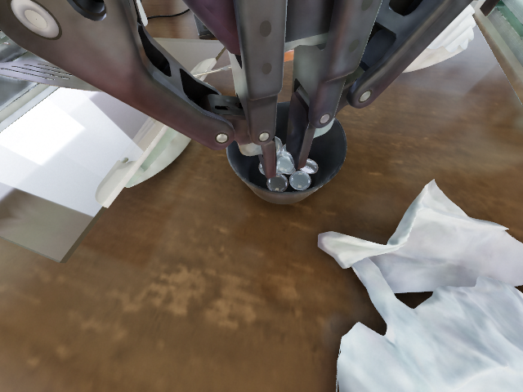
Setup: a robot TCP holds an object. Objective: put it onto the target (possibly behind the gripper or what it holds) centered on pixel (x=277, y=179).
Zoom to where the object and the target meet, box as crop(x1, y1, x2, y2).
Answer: crop(230, 130, 330, 230)
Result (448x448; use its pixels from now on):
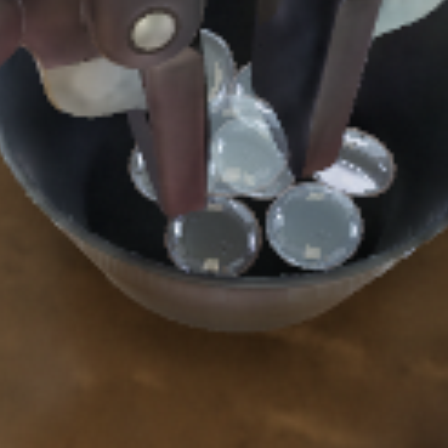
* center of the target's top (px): [214, 222]
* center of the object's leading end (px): [231, 157]
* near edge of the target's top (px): [211, 248]
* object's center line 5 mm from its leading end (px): [231, 137]
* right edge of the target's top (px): [243, 224]
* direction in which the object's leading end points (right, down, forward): [0.10, 0.50, 0.86]
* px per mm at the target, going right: 5.2
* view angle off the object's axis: 40.2°
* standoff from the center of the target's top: 23 mm
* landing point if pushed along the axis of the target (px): [224, 227]
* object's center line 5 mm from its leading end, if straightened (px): [233, 139]
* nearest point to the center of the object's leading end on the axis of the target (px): [218, 151]
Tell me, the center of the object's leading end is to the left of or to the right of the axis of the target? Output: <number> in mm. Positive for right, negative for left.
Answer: 2
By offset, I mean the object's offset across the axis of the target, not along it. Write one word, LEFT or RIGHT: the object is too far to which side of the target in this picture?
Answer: RIGHT
